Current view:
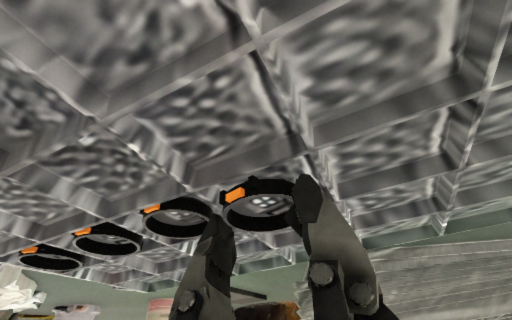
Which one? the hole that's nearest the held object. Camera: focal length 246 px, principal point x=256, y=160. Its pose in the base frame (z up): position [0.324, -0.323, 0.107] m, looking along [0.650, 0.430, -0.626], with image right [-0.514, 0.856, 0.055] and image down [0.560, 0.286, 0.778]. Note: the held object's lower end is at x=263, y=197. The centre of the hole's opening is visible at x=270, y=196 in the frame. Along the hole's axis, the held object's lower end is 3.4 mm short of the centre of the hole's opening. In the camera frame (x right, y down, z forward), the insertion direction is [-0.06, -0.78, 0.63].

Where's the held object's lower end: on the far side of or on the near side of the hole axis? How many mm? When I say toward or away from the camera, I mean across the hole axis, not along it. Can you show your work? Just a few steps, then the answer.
Leading end at x=263, y=197, hole at x=270, y=196
Gap along the axis ≈ 3.4 mm
Pushed straight in, it lands at x=263, y=192
Its miss has a component of 4.9 px to the near side
Scale that way ≈ 0.87 px/mm
Offset = 4.9 / 0.87 = 5.6 mm
Answer: Near side, 5.6 mm
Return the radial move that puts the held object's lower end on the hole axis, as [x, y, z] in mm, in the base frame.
[2.4, 6.3, 0.0]
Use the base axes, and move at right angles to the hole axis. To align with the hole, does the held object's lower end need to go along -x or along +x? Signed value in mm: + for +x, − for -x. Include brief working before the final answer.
Move right ≈ 3.7 mm, along [-0.58, 0.81, 0.00]
Move to the far side ≈ 5.6 mm, along [0.81, 0.58, 0.00]
x: 3.7 × -0.58 + 5.6 × 0.81 = 2.4 mm
Answer: +2.4
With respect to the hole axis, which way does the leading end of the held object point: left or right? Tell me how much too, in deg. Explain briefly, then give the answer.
Leading end at x=263, y=197
10 mm back along its center line: x=265, y=213
If it were straight, that would be at x=265, y=213
The difference has a component of 0.1 px left
At about 1.81 px/mm, that's 0.1 / 1.81 = 0.1 mm
Its back end leans asin(0.1 / 10) = 1° that way, so its leading end points right
Answer: Right, 1 deg
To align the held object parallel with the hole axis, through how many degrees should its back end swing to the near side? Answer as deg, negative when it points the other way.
+1
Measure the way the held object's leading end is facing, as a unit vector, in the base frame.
[-0.01, 0.00, -1.00]
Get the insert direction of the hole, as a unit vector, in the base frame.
[0.00, 0.00, -1.00]
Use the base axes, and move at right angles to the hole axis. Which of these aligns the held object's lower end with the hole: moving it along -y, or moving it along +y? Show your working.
Move right ≈ 3.7 mm, along [-0.58, 0.81, 0.00]
Move to the far side ≈ 5.6 mm, along [0.81, 0.58, 0.00]
y: 3.7 × 0.81 + 5.6 × 0.58 = 6.2 mm
Answer: +y
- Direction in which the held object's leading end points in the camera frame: [-0.05, -0.78, 0.62]
